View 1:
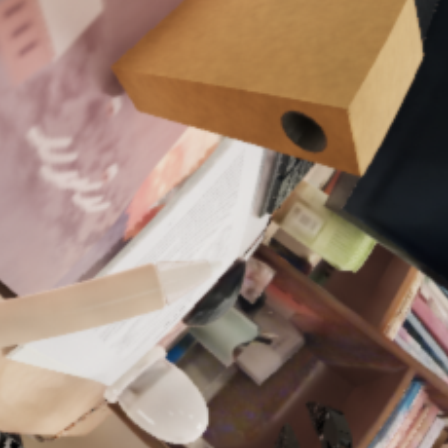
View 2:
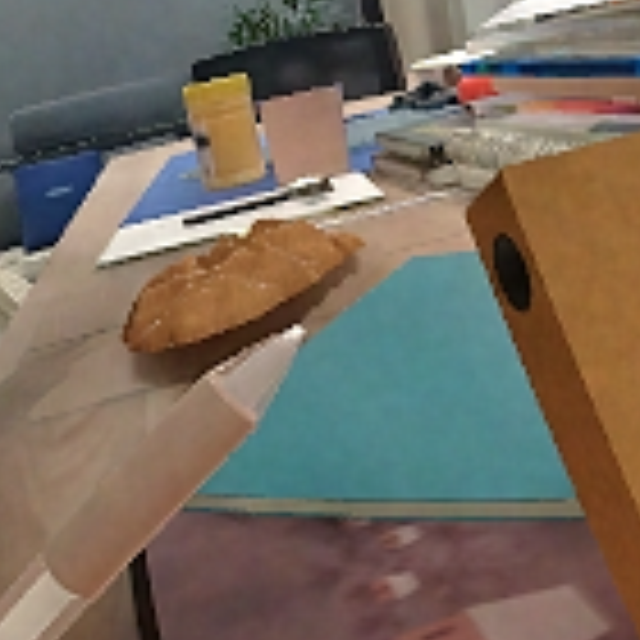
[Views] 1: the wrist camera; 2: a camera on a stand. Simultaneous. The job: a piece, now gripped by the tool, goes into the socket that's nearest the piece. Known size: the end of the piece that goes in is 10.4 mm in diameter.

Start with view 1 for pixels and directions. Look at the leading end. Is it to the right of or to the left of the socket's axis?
Right

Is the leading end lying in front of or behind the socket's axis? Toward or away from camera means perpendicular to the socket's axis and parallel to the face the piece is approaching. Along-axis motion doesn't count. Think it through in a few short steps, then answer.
View 1: leading end at (221, 264), socket at (303, 132)
View 2: leading end at (301, 328), socket at (511, 273)
Let g be the gap along the axis, d the offset away from view 1's camera, and s the offset to the right in view 1
s ≈ 3.9 mm
In view 1 it looks 31.5 mm out along the axis: 0.84 g + 0.55 d - 0.01 s = 31.5
In view 2 it looks 30.5 mm out along the axis: 0.92 g - 0.34 d - 0.18 s = 30.5
Solving: g = 35.2 mm, d = 3.5 mm
So: Behind

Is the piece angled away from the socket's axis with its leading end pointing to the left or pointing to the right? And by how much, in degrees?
30° right
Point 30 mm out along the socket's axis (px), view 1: (227, 230)
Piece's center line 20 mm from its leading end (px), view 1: (130, 293)
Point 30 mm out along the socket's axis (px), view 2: (332, 331)
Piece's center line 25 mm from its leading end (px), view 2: (180, 453)
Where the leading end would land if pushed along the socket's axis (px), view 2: (521, 259)
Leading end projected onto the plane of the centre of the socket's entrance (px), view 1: (311, 149)

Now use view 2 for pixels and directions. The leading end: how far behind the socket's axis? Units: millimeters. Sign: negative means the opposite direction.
-5.2

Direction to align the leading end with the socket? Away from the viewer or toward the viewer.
Away
